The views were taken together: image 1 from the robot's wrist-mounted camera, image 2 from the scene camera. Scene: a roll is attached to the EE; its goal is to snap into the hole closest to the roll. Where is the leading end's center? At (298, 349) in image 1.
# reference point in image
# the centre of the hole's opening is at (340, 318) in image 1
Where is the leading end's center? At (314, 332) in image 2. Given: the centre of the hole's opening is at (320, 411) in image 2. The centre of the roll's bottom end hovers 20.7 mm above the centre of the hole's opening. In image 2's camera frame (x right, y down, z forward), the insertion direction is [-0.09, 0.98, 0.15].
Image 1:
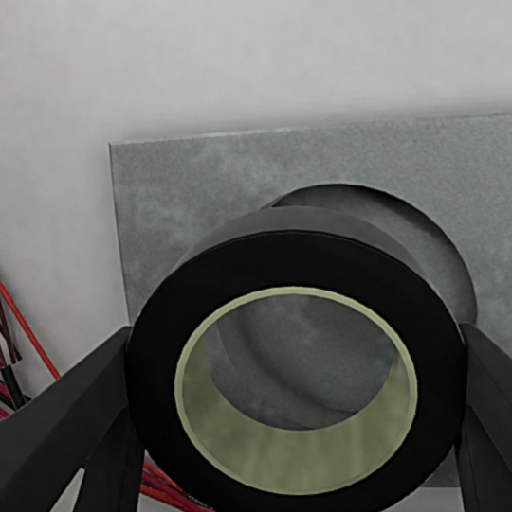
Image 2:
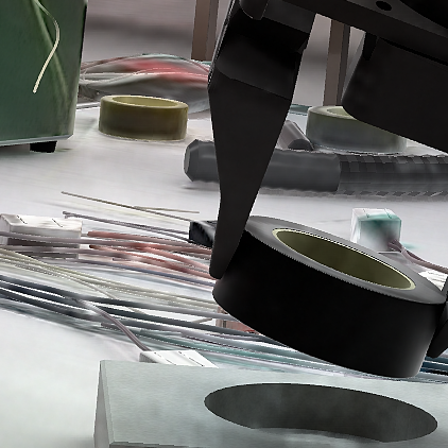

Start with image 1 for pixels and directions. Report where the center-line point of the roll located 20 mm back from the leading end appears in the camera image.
(295, 398)
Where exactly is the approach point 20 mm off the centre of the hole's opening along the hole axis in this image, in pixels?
(317, 351)
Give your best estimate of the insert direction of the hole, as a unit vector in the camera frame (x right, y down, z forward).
[0.25, -0.05, 0.97]
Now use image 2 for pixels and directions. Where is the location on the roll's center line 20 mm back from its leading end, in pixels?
(342, 262)
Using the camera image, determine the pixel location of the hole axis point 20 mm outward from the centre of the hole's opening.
(328, 336)
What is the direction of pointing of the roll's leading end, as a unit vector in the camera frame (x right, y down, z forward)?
[-0.35, 0.92, 0.17]
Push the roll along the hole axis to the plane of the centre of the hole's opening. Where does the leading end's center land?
(307, 410)
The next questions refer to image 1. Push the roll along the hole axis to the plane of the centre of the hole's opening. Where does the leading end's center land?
(324, 316)
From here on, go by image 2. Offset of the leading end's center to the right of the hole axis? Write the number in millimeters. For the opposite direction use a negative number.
-3.6
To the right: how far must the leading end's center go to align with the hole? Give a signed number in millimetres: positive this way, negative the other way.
3.6
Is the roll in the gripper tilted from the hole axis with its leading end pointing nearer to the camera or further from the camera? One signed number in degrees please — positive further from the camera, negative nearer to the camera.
1
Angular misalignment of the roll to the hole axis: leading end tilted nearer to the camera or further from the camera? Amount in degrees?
Further, 1°
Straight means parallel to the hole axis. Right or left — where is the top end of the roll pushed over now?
It is pushed over to the right.
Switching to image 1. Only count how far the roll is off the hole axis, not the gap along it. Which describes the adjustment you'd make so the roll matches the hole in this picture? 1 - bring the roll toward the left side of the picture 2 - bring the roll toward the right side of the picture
2
